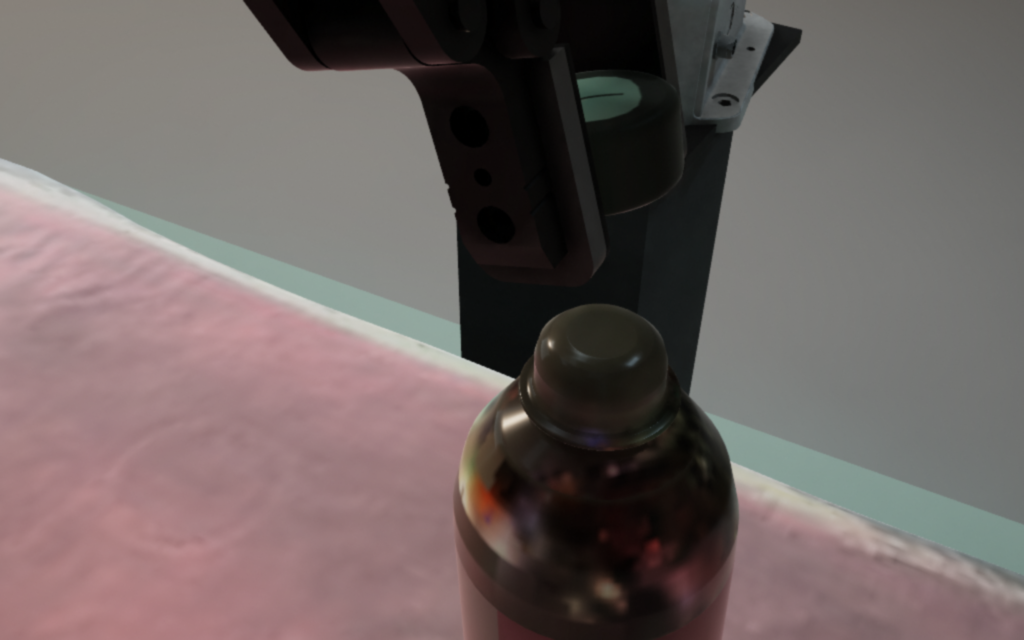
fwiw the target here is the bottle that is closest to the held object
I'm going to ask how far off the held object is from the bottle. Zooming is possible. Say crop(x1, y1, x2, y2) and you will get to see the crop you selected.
crop(360, 0, 840, 480)
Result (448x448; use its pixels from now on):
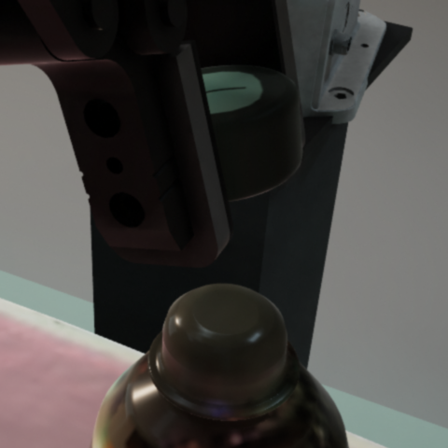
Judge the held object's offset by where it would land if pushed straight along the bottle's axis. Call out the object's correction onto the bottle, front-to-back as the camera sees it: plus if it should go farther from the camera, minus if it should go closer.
-1.8 mm
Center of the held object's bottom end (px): [221, 169]
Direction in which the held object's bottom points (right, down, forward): [0.13, 0.82, 0.56]
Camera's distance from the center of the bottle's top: 19.4 cm
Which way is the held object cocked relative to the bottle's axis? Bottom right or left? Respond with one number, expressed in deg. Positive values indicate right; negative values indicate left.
8
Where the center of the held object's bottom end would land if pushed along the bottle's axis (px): [212, 304]
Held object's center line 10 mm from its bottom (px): [217, 119]
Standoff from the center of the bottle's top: 32.8 mm
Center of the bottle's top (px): [226, 311]
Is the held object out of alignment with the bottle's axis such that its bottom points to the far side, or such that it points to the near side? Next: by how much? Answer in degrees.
Near side, 5°
